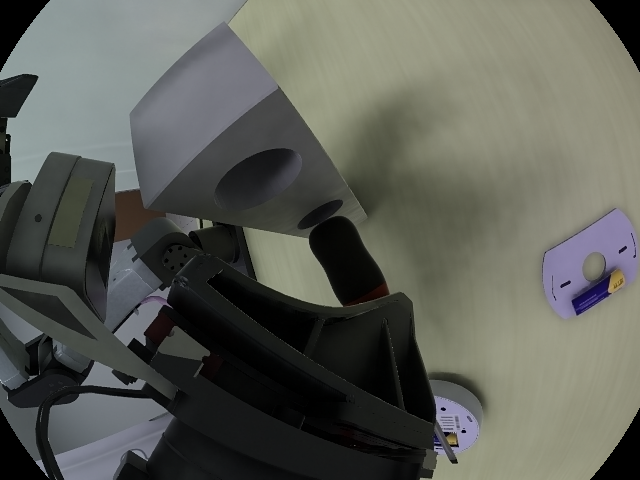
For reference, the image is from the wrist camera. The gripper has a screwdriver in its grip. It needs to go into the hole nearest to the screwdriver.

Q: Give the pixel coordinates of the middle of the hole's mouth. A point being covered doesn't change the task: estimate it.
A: (320, 215)
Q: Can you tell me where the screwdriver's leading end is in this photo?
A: (324, 222)
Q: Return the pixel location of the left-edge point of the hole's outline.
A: (297, 228)
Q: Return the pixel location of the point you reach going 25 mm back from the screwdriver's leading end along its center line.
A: (345, 259)
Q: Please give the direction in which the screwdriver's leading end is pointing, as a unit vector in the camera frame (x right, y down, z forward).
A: [-0.48, -0.86, 0.19]
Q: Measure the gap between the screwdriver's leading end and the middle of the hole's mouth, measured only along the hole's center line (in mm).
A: 3 mm
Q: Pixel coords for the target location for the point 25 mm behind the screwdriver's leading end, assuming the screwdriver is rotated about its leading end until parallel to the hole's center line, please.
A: (345, 258)
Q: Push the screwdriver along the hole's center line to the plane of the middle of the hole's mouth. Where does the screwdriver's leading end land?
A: (322, 218)
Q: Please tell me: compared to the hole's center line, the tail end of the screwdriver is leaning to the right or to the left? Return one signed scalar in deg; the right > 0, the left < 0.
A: -1
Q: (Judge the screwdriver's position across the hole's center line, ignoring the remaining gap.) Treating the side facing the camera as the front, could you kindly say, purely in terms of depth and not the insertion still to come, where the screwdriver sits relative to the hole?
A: Behind it
